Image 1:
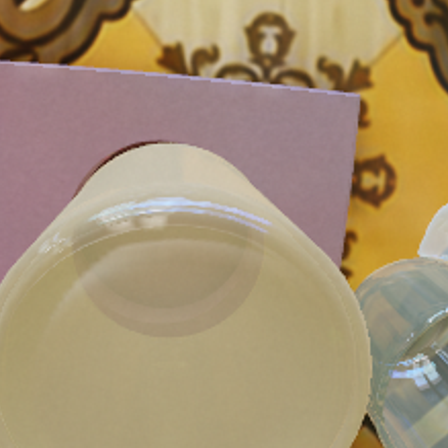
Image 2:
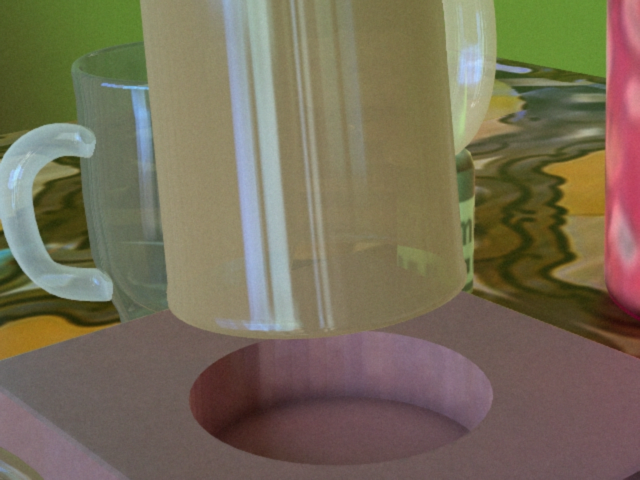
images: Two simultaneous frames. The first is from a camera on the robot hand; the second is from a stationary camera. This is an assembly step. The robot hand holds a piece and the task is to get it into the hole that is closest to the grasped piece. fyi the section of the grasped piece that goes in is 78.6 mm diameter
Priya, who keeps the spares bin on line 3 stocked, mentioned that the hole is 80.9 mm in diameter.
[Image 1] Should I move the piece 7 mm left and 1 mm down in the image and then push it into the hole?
No. Tilt the piece's back end 4 deg left, pivoting on its leading end. Then make that move, and slide it straight in.
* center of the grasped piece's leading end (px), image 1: (168, 246)
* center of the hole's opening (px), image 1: (158, 235)
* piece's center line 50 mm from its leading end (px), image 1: (169, 281)
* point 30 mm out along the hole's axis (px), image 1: (151, 250)
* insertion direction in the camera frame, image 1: [0.05, -0.05, 1.00]
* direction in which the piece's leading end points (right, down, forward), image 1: [-0.03, -0.05, 1.00]
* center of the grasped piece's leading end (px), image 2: (317, 285)
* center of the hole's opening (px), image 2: (340, 390)
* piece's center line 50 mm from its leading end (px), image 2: (300, 99)
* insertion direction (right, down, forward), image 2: [0.02, 0.94, 0.33]
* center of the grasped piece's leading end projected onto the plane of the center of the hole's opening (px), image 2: (319, 384)
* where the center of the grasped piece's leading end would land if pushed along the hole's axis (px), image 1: (173, 232)

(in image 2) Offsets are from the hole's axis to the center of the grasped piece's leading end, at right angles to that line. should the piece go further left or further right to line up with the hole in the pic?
further right
